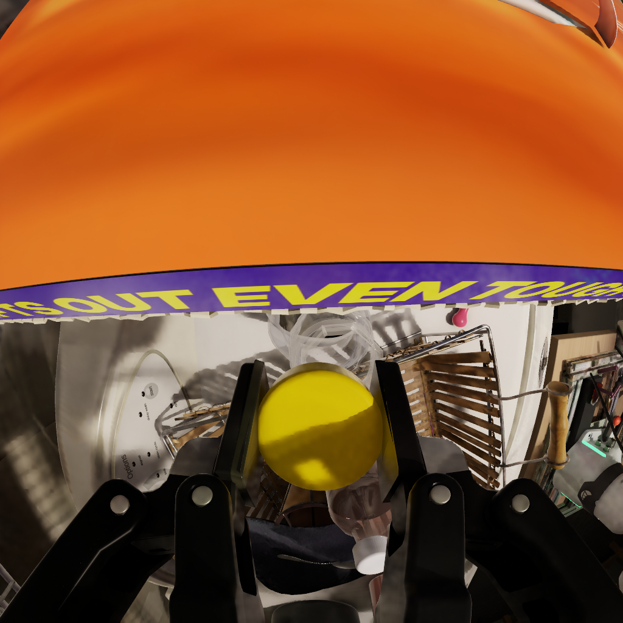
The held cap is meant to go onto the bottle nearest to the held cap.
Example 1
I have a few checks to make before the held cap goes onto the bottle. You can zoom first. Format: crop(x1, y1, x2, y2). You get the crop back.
crop(210, 280, 420, 490)
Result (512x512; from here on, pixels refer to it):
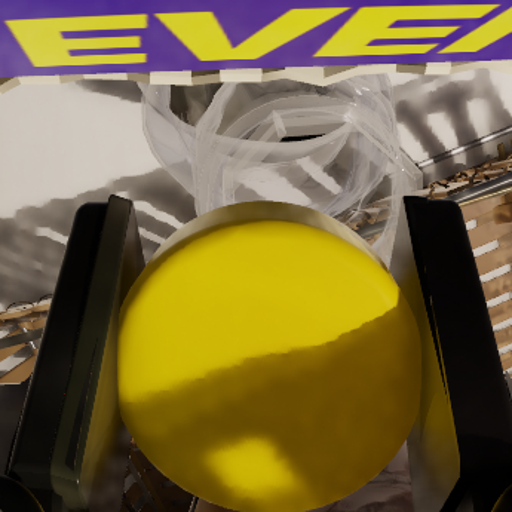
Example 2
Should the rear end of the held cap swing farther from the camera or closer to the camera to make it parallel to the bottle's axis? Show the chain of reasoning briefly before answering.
If it were straight, the held cap would be seen about 28° from end-on
It's seen about 16° from end-on
Its rear end leans 28 - 16 = 12° closer to the camera, so its leading end points farther from the camera
So: Farther
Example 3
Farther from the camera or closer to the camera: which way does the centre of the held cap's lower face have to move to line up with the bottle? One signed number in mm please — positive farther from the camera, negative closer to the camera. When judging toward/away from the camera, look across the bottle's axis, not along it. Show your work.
Leading end at (268, 338), bottle at (325, 222)
Gap along the axis ≈ 14.4 mm
Pushed straight on, it lands at (262, 291)
Its miss has a component of 53.1 px farther from the camera
Scale that way ≈ 6.42 px/mm
Offset = 53.1 / 6.42 = 8.3 mm
So: -8.3
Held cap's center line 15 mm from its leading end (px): (268, 375)
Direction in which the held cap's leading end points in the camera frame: [0.03, 0.07, 1.00]
